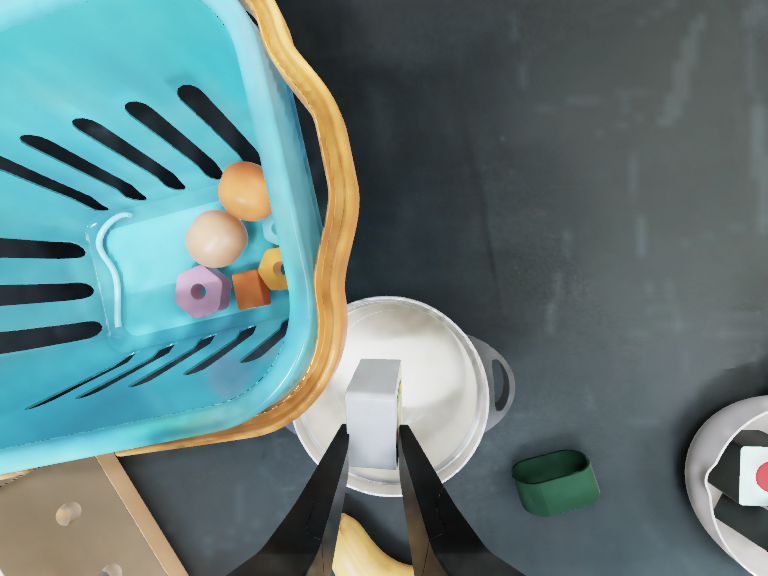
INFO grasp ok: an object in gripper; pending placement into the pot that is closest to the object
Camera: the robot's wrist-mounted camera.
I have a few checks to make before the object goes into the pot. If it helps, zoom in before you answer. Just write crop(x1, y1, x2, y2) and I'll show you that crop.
crop(200, 156, 620, 576)
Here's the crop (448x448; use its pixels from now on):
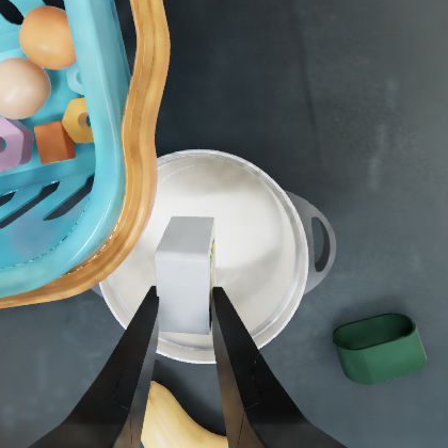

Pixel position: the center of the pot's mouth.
[198, 257]

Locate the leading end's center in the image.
[194, 248]

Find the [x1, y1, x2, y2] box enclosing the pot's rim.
[97, 153, 305, 360]

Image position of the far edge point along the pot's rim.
[173, 356]

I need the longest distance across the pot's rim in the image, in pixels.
212

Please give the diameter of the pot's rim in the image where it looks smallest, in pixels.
204

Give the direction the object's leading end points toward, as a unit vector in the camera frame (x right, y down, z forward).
[0.13, -0.21, 0.97]

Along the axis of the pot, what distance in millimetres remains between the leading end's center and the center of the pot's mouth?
9.8 mm

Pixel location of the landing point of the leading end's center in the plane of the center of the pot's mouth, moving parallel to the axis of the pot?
[196, 242]

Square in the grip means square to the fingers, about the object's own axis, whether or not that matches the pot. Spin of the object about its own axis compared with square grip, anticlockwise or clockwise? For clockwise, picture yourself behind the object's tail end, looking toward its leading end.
Anticlockwise

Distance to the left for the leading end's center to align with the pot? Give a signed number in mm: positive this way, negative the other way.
-3.0

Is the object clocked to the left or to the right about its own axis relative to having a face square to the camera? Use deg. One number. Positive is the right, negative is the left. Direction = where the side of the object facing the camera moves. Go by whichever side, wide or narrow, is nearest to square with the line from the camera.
-15

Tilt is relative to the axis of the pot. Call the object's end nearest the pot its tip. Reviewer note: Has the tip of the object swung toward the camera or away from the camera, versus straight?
The tip has swung 11° toward the camera.

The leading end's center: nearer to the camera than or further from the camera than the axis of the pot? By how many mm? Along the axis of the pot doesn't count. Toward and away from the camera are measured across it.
7.4 mm nearer

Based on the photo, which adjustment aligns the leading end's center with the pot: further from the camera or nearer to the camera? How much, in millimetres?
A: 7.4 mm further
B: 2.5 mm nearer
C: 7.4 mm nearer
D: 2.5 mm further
A
